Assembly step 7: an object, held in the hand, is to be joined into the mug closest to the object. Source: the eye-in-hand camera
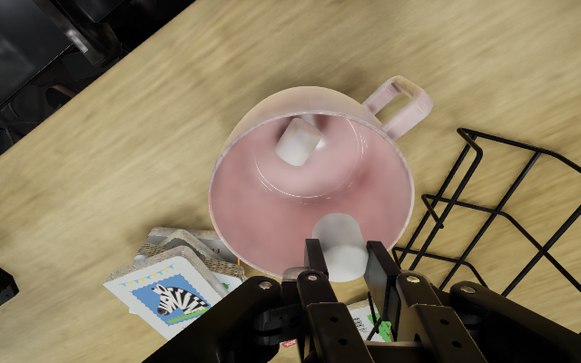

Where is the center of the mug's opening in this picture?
(309, 206)

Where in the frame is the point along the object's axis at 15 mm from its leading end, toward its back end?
(338, 246)

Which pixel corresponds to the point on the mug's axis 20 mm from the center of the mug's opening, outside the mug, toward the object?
(311, 226)

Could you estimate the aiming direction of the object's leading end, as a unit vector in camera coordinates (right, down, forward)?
[-0.02, -0.52, 0.86]

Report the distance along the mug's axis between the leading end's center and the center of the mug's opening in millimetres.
15 mm

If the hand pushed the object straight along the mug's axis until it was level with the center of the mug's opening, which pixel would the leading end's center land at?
(332, 213)

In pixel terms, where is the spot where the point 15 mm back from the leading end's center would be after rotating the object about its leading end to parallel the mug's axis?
(337, 246)

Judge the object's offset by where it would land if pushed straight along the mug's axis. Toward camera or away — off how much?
7 mm away from the camera.

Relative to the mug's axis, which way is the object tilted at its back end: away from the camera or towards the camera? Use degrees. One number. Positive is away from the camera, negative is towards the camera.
1
